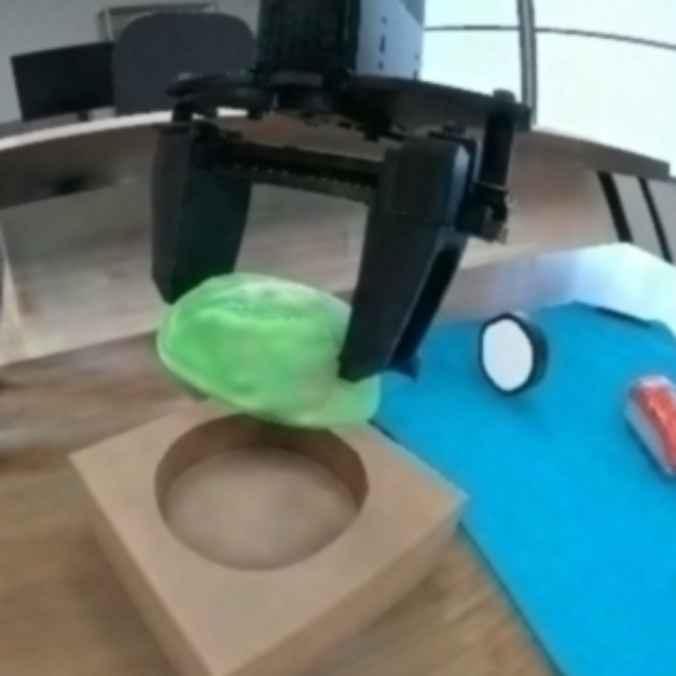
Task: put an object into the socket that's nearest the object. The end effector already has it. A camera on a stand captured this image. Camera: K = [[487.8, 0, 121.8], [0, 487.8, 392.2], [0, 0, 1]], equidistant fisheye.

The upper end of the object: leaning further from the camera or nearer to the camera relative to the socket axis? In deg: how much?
17° further
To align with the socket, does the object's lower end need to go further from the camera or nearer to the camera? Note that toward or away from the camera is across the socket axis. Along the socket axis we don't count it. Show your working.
Bottom at (264, 379), socket at (260, 478)
Gap along the axis ≈ 28.8 mm
Pushed straight in, it lands at (261, 459)
Its miss has a component of 19.0 px further from the camera
Scale that way ≈ 2.28 px/mm
Offset = 19.0 / 2.28 = 8.3 mm
So: Nearer
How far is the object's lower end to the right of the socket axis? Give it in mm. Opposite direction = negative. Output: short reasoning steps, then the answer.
Bottom at (264, 379), socket at (260, 478)
Gap along the axis ≈ 28.8 mm
Pushed straight in, it lands at (261, 459)
Its miss has a component of 0.4 px to the right
Scale that way ≈ 3.3 px/mm
Offset = 0.4 / 3.3 = 0.1 mm
So: 0.1
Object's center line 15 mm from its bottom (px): (280, 327)
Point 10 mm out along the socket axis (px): (261, 452)
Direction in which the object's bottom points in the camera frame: [-0.21, 0.91, 0.36]
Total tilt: 23°
